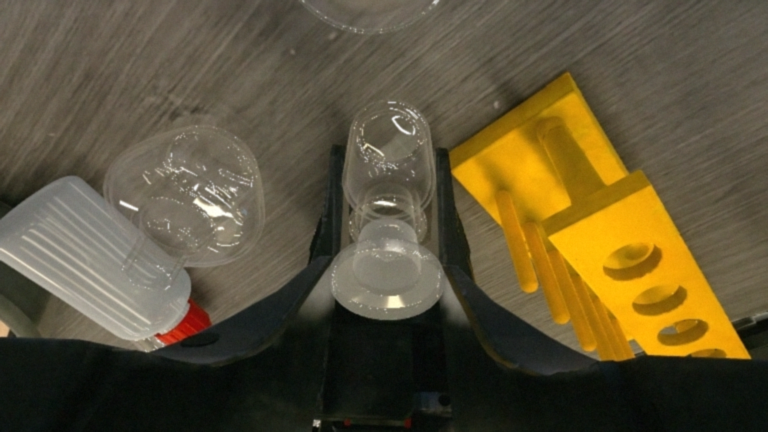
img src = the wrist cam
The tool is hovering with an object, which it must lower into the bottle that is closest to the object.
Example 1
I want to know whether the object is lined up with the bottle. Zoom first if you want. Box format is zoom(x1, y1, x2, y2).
zoom(270, 120, 460, 310)
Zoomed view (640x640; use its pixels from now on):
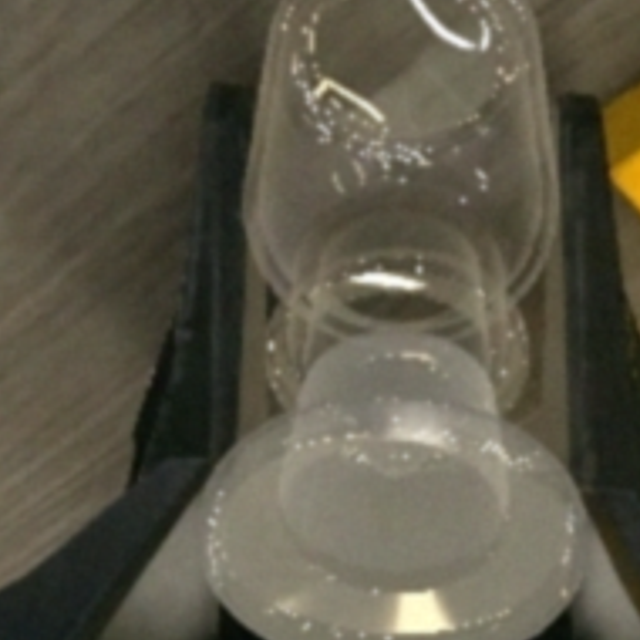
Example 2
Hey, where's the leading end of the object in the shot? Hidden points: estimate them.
[397, 402]
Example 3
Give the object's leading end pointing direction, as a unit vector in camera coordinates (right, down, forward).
[0.04, -0.64, 0.77]
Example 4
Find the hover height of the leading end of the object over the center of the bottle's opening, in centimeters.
1.77 cm
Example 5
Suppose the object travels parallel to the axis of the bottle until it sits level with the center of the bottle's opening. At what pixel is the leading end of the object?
[400, 299]
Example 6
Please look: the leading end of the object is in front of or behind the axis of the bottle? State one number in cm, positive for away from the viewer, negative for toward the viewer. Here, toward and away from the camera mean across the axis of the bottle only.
-1.13
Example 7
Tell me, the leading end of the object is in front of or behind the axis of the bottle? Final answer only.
in front
